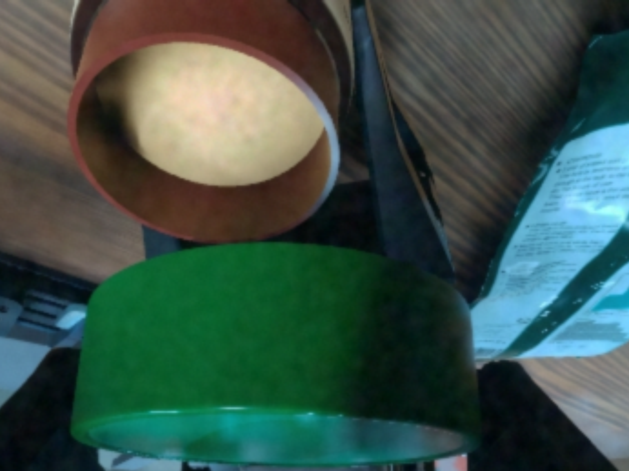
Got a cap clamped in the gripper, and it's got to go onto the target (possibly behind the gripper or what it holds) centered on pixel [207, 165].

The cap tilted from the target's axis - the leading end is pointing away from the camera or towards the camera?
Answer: Towards
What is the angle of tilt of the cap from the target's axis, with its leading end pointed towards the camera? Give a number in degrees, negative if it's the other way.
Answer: +4
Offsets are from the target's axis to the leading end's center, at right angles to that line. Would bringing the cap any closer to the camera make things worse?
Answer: Yes
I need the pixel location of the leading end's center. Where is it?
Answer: (277, 339)
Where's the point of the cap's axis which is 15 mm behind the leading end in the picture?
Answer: (275, 418)
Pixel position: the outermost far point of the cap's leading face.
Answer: (262, 384)
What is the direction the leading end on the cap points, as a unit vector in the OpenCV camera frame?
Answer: [0.02, -0.94, 0.33]
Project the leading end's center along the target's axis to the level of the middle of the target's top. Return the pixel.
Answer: (282, 165)
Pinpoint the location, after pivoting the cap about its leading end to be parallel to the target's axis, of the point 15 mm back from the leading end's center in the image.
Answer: (275, 417)
